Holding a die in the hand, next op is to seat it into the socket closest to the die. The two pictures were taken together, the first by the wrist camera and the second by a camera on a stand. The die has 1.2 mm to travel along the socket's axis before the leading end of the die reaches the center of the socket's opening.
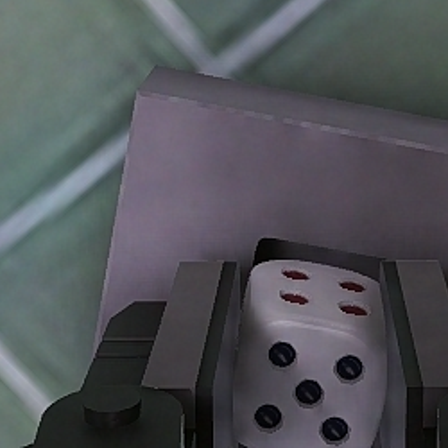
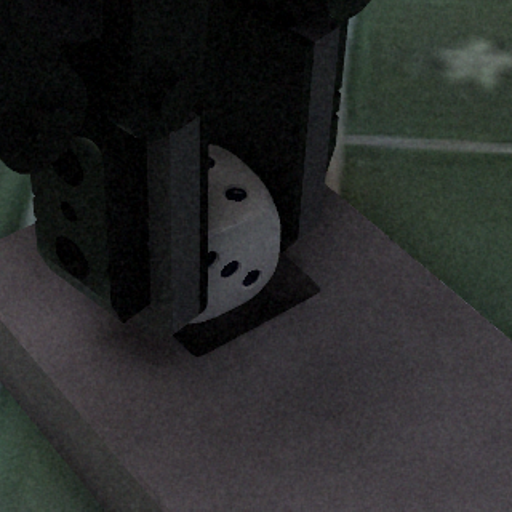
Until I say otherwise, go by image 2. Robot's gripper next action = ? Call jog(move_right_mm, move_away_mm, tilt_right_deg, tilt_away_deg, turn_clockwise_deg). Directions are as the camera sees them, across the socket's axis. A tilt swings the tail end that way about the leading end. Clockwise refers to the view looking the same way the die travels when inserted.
jog(3.0, 0.7, -3, 1, -1)
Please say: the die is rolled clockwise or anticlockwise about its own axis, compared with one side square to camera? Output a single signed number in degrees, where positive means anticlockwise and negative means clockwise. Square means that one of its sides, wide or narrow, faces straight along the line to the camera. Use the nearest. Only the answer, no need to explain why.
35
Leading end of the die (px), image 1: (309, 326)
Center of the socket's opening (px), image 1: (330, 336)
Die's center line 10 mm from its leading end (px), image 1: (308, 363)
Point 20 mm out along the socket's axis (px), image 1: (328, 406)
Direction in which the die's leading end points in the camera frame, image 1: [-0.02, -0.23, 0.97]
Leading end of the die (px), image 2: (193, 276)
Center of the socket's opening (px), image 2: (214, 278)
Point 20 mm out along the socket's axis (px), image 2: (212, 173)
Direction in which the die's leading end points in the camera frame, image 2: [-0.03, 0.75, 0.66]
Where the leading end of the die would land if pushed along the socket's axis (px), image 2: (193, 282)
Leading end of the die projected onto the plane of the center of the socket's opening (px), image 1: (309, 323)
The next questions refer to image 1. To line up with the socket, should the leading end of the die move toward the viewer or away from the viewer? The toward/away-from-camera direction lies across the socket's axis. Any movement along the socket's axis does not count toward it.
Away
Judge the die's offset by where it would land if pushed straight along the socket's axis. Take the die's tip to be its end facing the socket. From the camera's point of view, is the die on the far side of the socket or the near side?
The near side
